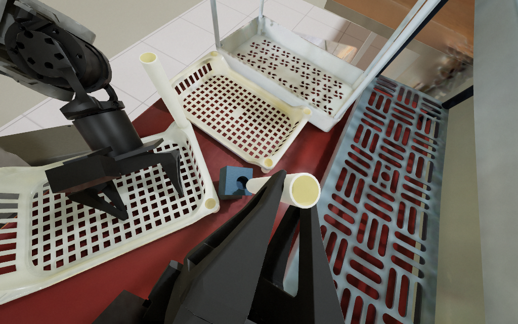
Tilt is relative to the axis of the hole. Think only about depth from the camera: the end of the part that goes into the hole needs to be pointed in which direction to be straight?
Toward the camera
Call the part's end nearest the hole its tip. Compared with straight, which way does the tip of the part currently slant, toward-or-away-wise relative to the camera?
Away from the camera
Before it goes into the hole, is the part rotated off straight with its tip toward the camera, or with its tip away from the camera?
It's rotated with its tip away from the camera.
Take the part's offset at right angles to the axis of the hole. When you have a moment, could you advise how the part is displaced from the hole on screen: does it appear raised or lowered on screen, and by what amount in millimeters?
Lowered, 5.0 mm
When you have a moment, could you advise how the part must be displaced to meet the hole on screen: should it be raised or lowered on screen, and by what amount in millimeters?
Raised, 5.0 mm
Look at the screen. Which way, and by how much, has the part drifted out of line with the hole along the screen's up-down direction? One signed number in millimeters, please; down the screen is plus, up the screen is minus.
+5.0 mm
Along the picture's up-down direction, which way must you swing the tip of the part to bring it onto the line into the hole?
Downward
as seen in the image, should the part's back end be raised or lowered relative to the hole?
it should be raised.
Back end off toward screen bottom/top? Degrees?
Toward screen bottom, 2°
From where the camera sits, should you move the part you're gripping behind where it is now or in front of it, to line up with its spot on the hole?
In front
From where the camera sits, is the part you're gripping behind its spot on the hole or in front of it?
Behind
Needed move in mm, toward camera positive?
2.6 mm
